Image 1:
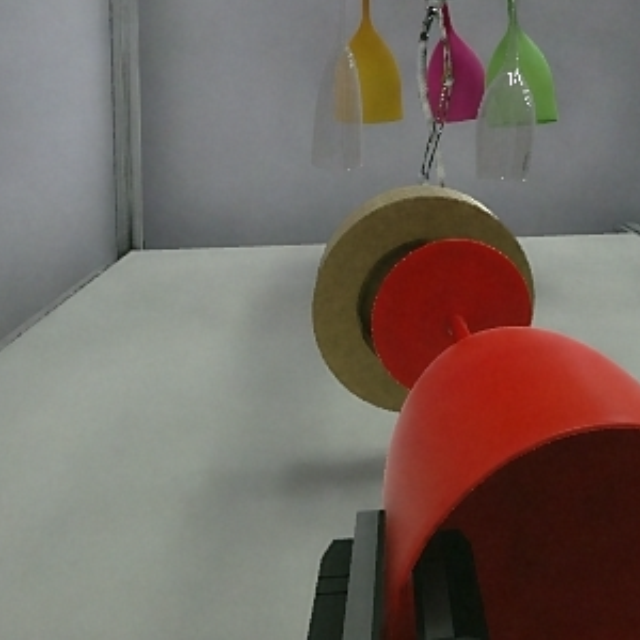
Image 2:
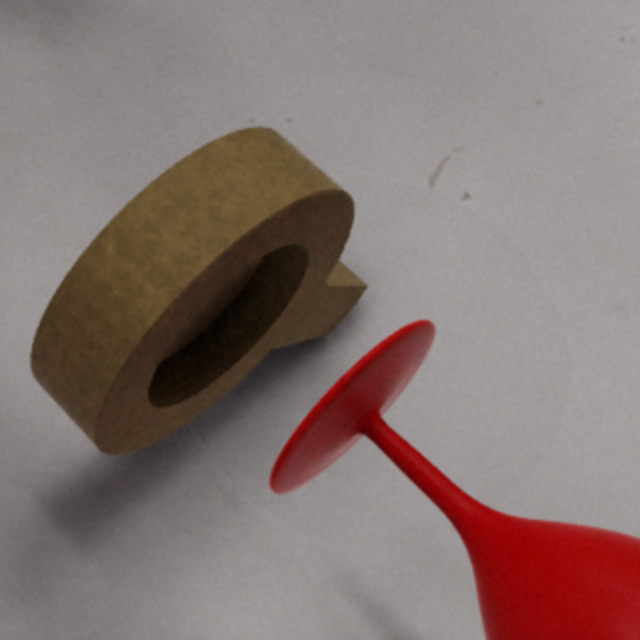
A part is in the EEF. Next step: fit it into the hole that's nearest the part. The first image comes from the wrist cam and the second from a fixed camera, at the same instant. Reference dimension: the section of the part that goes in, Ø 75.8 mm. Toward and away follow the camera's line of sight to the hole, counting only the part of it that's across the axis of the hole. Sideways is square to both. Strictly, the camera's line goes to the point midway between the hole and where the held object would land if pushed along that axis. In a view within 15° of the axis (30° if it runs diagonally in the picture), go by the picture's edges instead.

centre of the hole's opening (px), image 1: [427, 306]
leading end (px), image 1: [453, 318]
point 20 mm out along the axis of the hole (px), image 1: [432, 320]
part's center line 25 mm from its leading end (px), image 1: [463, 339]
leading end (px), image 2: [350, 405]
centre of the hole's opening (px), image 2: [230, 327]
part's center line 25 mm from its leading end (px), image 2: [408, 459]
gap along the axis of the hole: 50.8 mm
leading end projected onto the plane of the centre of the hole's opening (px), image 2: [242, 301]
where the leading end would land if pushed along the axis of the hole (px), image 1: [437, 282]

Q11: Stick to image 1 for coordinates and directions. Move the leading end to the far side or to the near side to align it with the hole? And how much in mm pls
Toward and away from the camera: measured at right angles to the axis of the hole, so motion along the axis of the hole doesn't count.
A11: 10.3 mm to the far side

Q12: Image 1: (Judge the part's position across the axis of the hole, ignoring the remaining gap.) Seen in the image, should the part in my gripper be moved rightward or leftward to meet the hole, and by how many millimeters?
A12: Leftward, 10.0 mm
